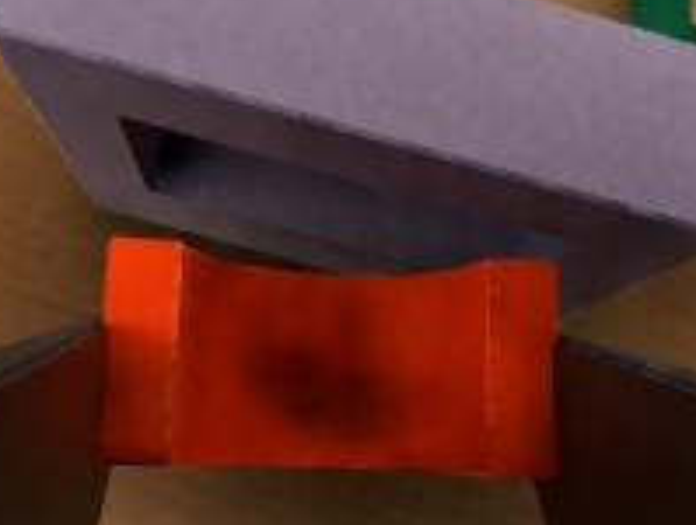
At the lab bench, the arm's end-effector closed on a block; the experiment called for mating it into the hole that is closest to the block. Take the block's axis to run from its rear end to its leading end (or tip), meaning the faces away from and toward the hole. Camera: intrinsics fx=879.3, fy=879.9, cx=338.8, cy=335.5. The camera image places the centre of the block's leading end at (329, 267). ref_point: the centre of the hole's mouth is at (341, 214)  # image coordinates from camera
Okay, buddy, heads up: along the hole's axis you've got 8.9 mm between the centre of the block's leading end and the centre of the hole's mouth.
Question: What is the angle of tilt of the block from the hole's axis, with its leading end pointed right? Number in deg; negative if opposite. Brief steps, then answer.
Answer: Leading end at (329, 267)
20 mm back along its center line: (324, 403)
If it were straight, that would be at (295, 398)
The difference has a component of 29.1 px right
At about 6.9 px/mm, that's 29.1 / 6.9 = 4.2 mm
Its rear end leans asin(4.2 / 20) = 12° that way, so its leading end points left
Answer: -12
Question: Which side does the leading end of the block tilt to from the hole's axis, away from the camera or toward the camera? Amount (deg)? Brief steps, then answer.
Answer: If it were straight, the block would be seen about 77° from end-on
It's seen about 79° from end-on
Its rear end leans 79 - 77 = 2° away from the camera, so its leading end points toward the camera
Answer: 2° toward
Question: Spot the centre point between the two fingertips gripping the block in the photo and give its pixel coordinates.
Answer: (318, 346)
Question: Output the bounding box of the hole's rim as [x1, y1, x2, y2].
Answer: [116, 114, 584, 290]
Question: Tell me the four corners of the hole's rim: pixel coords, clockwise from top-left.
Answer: (116, 114), (584, 245), (511, 290), (147, 190)
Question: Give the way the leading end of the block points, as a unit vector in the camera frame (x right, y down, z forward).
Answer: [0.04, -0.99, 0.12]
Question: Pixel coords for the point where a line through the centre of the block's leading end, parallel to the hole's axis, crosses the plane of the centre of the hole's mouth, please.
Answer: (344, 211)
